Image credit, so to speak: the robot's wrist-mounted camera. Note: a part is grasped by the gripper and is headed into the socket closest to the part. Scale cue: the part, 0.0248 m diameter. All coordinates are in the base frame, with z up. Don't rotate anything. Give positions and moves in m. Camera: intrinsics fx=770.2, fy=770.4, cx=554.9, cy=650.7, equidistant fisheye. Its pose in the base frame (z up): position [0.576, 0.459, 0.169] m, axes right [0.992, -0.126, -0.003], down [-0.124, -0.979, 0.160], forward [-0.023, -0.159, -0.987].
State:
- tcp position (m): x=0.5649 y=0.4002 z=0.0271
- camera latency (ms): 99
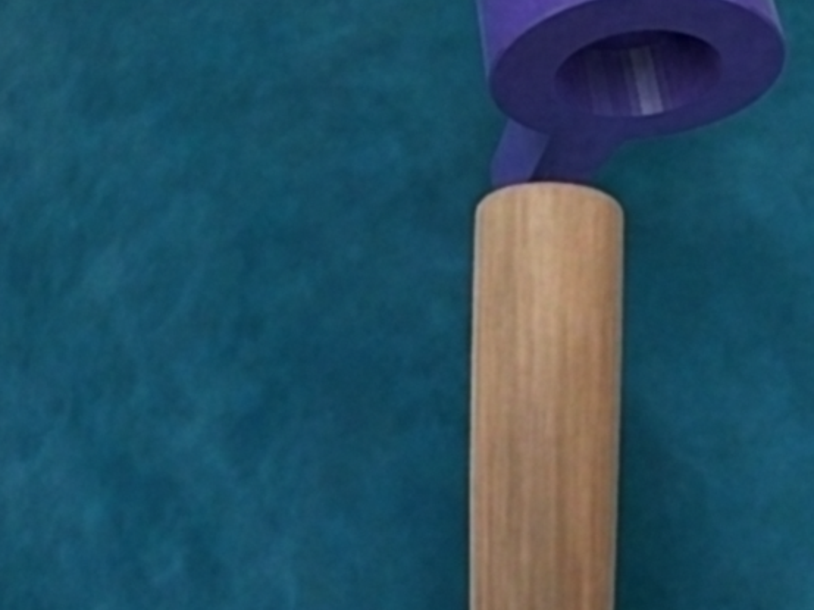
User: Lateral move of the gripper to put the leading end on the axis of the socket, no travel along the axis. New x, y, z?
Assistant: x=0.5837 y=0.4002 z=0.0291
